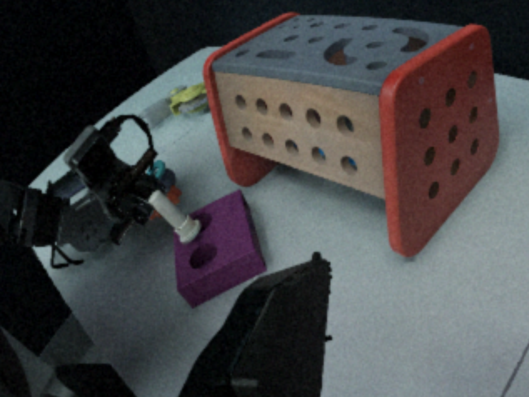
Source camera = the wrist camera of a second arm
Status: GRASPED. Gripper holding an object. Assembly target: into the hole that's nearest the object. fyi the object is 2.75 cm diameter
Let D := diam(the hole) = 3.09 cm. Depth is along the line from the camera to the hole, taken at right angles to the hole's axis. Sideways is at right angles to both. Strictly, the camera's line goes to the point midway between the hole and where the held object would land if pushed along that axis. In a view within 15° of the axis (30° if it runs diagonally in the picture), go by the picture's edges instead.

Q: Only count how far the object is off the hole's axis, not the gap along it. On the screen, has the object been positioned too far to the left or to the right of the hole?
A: It has been positioned too far to the left.

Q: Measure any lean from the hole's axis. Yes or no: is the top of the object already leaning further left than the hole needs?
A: yes

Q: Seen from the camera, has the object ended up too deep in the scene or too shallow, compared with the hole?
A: Too shallow

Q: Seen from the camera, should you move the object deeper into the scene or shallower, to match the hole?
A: Deeper

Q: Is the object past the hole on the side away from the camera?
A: No
